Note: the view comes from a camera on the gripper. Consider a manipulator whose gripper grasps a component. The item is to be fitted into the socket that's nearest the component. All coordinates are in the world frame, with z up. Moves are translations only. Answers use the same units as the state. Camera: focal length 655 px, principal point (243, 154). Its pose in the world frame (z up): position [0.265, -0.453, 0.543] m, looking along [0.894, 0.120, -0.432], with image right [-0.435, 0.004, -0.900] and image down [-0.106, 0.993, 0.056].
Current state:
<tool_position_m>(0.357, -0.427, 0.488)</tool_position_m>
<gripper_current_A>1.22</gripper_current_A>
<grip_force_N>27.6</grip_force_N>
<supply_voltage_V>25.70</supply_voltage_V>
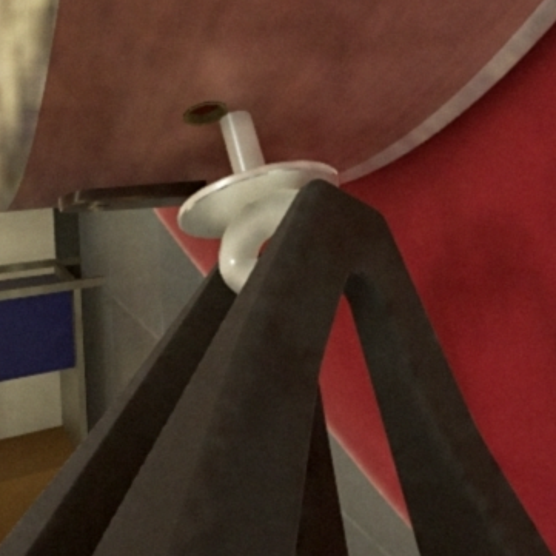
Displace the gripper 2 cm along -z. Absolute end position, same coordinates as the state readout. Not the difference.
(0.357, -0.427, 0.468)

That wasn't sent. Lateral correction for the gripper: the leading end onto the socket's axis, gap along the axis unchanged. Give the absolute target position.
(0.358, -0.427, 0.493)
